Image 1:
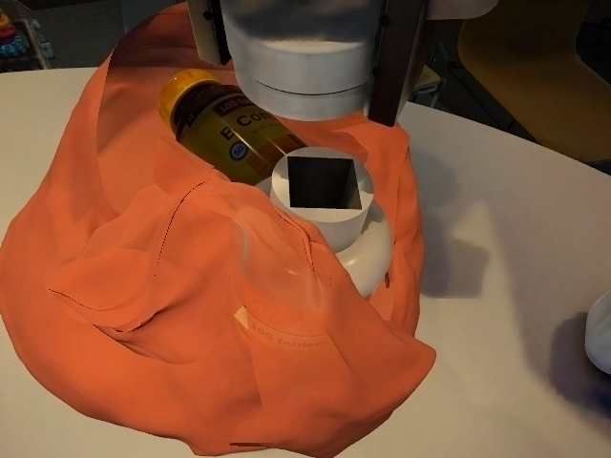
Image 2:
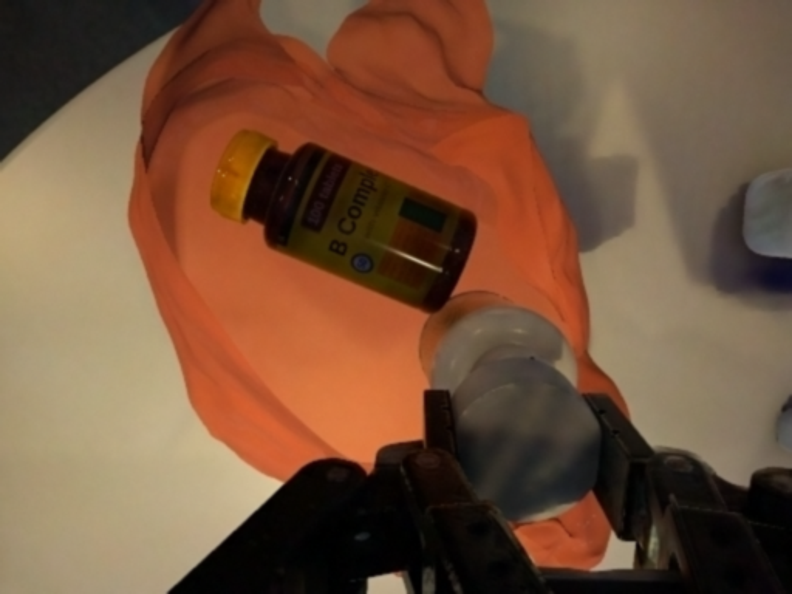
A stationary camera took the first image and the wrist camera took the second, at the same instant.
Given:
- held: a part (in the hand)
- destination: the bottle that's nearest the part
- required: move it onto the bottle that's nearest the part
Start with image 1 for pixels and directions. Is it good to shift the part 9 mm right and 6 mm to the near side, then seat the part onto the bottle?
No. Tilt the part's tail end 6.4° right and 7.5° to the far side, pivoting on its leading end. Then make that move, and guide it straight on.
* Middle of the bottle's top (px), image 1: (323, 181)
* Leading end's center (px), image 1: (312, 64)
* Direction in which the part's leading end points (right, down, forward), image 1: [0.01, 0.52, 0.86]
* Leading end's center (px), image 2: (514, 420)
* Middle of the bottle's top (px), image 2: (520, 397)
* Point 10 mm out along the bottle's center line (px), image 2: (527, 405)
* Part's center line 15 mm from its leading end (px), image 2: (523, 447)
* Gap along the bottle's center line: 34 mm
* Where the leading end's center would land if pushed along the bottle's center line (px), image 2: (490, 389)
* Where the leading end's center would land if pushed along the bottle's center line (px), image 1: (297, 163)

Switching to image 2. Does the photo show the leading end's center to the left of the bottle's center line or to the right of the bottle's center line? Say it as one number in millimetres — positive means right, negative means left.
-10

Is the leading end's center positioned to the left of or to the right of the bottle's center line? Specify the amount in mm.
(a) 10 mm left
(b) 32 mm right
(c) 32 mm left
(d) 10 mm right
a
